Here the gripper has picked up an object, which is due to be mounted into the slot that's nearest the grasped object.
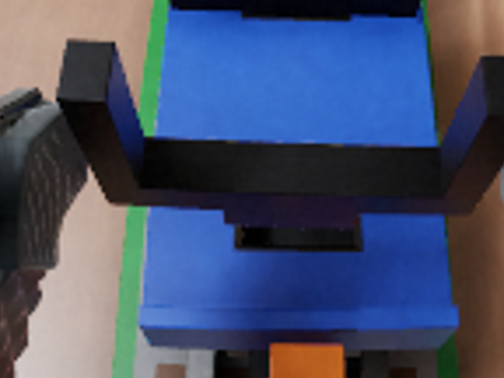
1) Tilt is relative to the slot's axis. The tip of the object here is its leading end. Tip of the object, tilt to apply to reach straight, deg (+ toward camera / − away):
3°
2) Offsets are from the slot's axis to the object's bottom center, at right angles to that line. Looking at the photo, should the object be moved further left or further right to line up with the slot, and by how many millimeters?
Further right, 1.7 mm
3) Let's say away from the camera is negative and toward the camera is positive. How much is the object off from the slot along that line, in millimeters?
+6.8 mm
